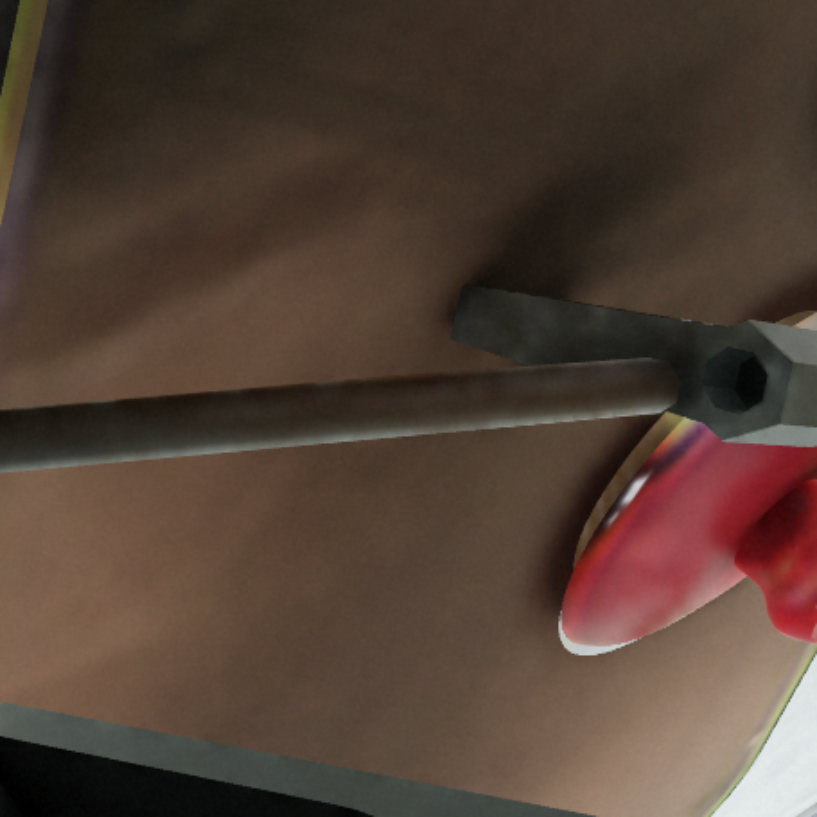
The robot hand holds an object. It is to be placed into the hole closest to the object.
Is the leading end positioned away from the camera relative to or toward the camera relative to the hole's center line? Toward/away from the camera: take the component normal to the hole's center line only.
away
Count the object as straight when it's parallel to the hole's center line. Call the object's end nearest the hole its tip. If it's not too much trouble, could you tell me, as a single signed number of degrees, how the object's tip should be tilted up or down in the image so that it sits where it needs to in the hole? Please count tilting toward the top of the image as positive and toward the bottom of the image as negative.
-4°
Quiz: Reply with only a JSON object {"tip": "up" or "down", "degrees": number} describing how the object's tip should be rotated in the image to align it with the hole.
{"tip": "down", "degrees": 4}
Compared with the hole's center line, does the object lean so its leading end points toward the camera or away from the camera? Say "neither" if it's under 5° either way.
neither
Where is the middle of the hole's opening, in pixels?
[734, 380]
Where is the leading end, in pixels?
[660, 384]
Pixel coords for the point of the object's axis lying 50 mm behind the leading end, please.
[470, 402]
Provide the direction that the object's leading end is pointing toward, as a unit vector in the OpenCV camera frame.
[0.63, 0.05, 0.78]
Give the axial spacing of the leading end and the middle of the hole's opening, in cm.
0.1 cm
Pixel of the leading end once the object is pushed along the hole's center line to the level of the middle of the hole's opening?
[664, 385]
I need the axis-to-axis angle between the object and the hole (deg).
4°
